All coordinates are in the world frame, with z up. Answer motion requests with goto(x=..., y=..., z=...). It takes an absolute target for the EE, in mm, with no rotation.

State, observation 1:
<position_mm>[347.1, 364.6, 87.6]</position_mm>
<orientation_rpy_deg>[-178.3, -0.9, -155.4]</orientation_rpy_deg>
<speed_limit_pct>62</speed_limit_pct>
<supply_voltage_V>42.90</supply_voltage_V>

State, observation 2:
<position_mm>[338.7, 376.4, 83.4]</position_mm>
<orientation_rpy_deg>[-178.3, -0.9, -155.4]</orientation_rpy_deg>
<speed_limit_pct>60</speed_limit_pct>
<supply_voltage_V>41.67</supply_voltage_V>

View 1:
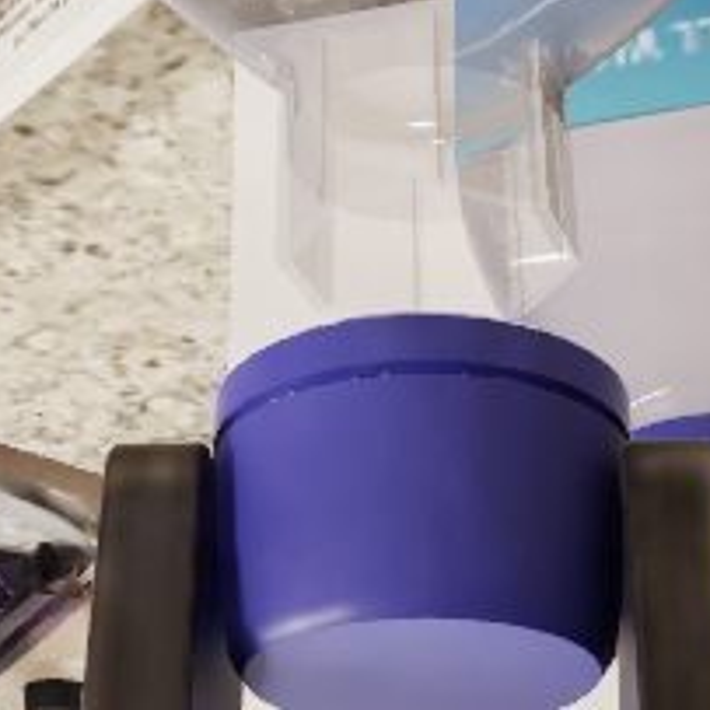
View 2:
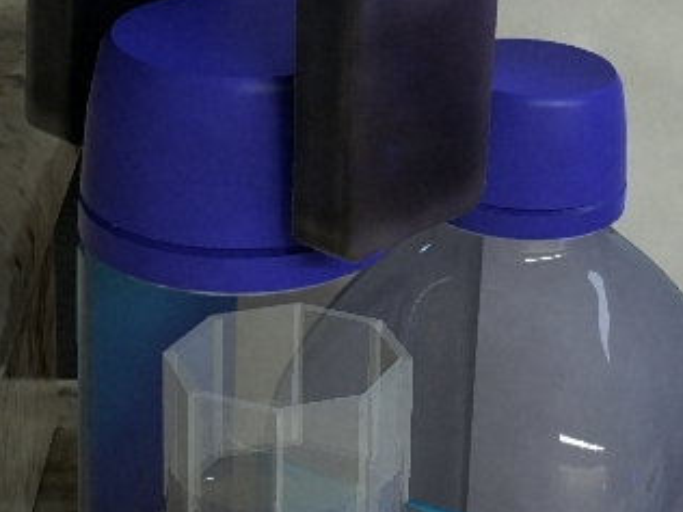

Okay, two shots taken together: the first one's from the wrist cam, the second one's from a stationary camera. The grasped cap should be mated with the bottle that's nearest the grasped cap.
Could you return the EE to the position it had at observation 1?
goto(x=347.1, y=364.6, z=87.6)
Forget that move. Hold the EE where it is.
goto(x=338.7, y=376.4, z=83.4)
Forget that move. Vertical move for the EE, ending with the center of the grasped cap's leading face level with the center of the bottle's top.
goto(x=338.7, y=376.4, z=66.6)
